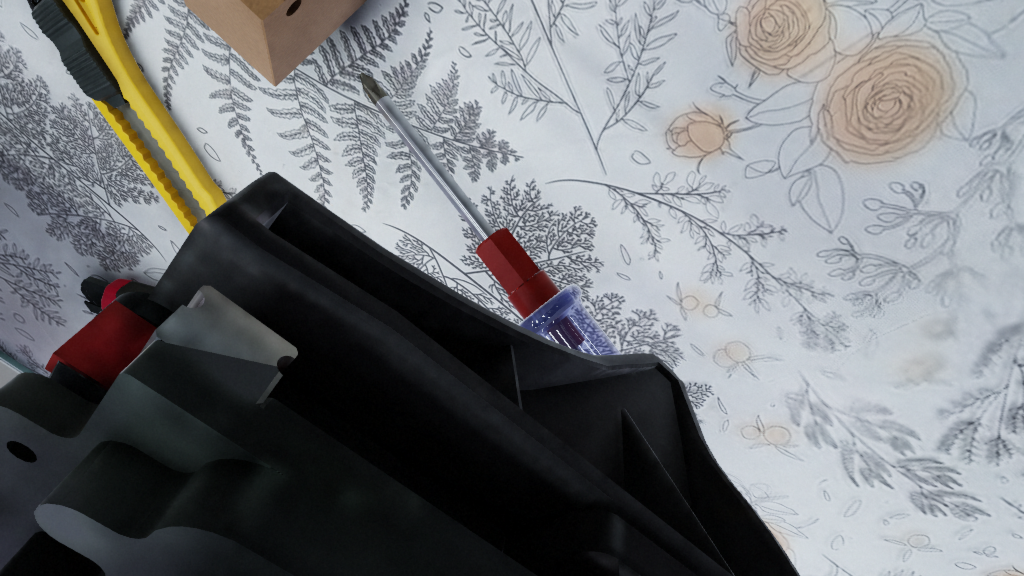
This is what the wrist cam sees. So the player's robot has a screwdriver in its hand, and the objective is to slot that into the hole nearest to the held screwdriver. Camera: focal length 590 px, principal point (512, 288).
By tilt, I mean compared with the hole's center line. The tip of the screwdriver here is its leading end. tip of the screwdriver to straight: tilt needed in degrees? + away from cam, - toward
-17°

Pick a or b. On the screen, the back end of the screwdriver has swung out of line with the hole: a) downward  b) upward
a

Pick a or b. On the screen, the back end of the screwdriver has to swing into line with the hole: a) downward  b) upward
b
